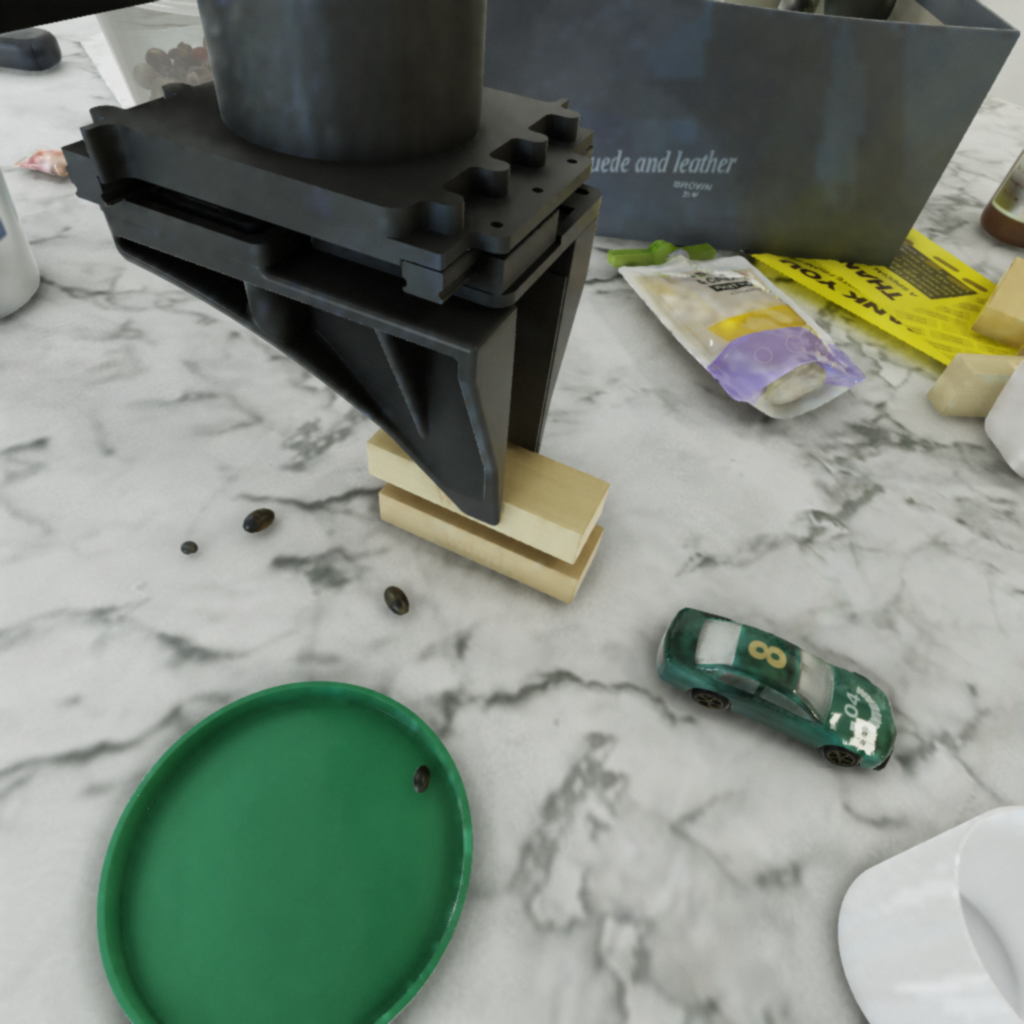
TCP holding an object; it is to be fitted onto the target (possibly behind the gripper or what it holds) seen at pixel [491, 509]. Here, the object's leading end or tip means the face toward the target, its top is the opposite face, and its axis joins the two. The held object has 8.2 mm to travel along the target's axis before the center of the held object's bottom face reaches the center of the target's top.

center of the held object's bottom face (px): (484, 493)
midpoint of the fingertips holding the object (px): (497, 492)
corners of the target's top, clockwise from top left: (415, 446), (606, 527), (578, 582), (376, 492)
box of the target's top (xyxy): [376, 446, 606, 582]
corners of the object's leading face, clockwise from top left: (408, 431), (601, 513), (573, 565), (368, 474)
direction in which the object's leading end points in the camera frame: [-0.11, 0.65, 0.75]
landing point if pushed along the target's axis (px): (483, 509)
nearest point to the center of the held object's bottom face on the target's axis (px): (493, 494)

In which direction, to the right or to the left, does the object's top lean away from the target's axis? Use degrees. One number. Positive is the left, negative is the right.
0

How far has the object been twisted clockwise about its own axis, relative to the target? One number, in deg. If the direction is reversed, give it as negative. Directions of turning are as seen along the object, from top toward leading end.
1

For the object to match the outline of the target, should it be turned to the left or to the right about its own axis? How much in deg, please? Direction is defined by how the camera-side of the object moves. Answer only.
1° right

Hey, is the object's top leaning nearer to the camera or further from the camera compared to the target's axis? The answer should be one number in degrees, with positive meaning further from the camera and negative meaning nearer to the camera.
1

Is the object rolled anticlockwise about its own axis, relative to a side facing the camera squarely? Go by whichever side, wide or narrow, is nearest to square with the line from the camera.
no
